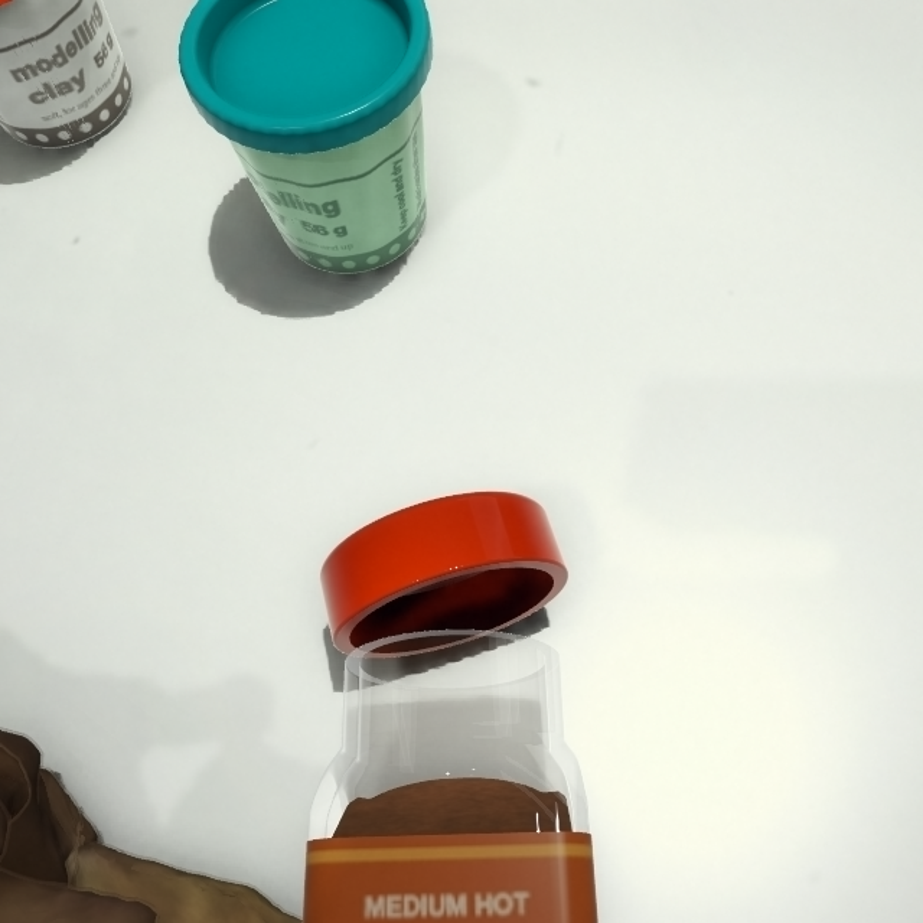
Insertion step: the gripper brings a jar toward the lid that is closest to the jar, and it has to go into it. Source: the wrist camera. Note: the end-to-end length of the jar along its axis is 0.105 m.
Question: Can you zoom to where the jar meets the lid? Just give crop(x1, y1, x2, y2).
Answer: crop(210, 423, 710, 923)
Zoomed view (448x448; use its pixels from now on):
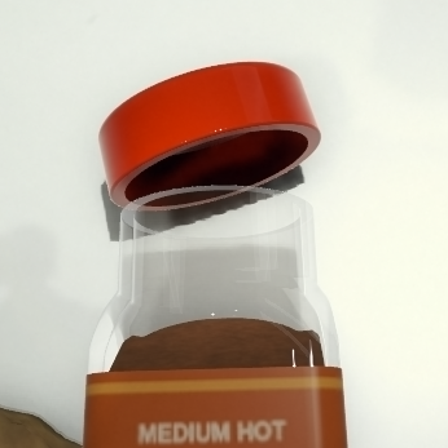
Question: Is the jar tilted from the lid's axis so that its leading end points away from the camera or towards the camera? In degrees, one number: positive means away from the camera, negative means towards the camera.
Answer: +2.8
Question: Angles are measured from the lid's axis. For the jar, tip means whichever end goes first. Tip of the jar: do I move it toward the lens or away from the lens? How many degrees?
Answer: Toward the lens, 2.8°
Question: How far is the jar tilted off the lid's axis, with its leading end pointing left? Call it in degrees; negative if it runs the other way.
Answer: -14.7
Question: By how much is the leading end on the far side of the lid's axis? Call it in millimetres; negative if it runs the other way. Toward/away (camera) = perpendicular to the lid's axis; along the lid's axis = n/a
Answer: -0.4
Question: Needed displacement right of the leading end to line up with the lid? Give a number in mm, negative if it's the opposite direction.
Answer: +2.5
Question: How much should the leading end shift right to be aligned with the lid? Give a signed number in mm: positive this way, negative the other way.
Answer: +2.5
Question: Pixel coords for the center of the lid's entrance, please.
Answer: [217, 169]
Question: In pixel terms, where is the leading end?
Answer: [217, 214]
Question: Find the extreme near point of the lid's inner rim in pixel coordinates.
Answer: [209, 140]
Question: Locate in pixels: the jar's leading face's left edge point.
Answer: [121, 218]
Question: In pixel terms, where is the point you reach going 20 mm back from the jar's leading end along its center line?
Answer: [218, 319]
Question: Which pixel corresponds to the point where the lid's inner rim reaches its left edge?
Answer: [124, 196]
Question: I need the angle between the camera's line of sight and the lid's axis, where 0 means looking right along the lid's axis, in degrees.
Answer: 73.7
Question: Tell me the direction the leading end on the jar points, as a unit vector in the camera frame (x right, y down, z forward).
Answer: [-0.02, -0.89, 0.46]
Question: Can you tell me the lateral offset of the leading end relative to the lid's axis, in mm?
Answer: 2.5
